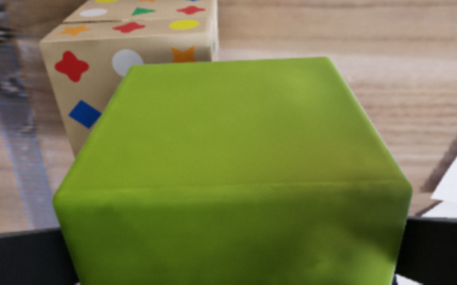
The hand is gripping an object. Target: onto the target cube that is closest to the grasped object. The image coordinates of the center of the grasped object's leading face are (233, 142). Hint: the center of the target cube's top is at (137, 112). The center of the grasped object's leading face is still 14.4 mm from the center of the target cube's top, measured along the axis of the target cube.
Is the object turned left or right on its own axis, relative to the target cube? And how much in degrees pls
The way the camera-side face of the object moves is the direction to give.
0°
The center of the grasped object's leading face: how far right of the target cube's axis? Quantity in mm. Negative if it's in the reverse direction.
+32.8
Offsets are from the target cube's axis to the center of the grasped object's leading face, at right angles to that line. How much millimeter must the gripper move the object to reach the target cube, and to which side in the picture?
32.8 mm to the left
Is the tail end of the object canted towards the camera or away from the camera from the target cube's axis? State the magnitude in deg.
towards, 1°
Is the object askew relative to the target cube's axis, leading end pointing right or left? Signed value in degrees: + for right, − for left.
+1
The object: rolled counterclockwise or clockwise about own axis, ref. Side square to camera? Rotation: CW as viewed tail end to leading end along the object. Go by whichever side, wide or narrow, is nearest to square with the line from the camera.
counterclockwise
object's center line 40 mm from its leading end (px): (235, 247)
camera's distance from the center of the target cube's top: 13.2 cm
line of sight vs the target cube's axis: 34°
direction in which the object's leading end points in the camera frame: [0.01, -0.46, 0.89]
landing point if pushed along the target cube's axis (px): (232, 117)
